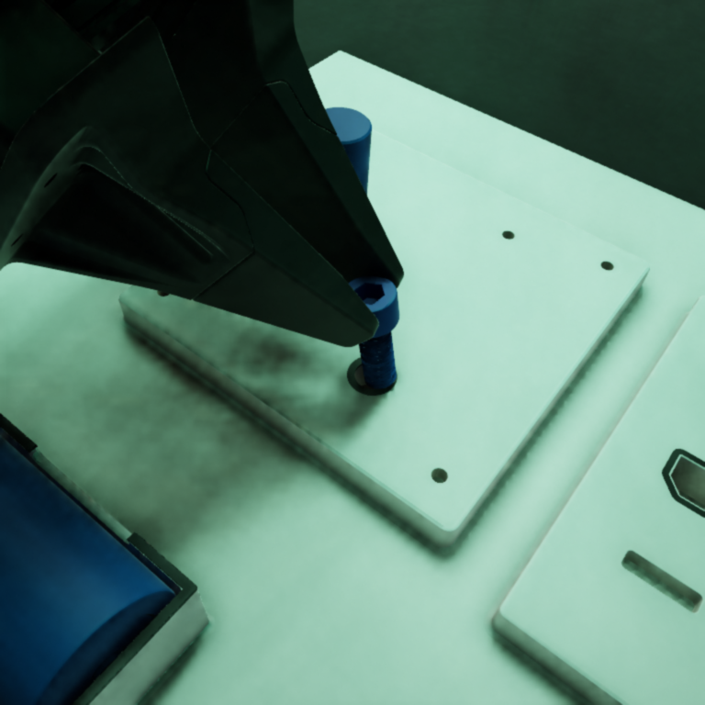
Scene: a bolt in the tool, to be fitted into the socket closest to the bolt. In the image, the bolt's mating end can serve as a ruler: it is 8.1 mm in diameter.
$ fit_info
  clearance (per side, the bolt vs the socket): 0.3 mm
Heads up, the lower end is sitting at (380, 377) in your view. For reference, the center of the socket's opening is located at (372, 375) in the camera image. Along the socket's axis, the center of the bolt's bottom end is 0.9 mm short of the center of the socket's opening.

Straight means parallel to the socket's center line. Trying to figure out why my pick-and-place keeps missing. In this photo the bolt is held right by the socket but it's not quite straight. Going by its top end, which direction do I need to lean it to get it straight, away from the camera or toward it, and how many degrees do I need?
Toward the camera, 3.7°
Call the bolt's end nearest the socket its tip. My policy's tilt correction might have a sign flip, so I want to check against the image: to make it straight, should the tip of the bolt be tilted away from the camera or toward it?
The tip should be tilted away from the camera.
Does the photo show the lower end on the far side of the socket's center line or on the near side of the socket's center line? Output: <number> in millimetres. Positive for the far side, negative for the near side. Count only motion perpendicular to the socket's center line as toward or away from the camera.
-1.2
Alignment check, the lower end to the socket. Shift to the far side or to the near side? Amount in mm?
1.2 mm to the far side
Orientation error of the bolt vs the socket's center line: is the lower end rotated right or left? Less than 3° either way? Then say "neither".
right
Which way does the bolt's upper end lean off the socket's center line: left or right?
left
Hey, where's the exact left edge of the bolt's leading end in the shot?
(364, 377)
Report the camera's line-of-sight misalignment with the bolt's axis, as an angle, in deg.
41.8
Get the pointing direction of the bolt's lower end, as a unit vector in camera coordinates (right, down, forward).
[0.12, 0.69, 0.72]
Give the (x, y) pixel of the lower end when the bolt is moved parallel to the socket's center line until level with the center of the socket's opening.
(380, 379)
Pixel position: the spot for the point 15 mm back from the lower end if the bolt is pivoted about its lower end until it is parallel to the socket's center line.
(385, 339)
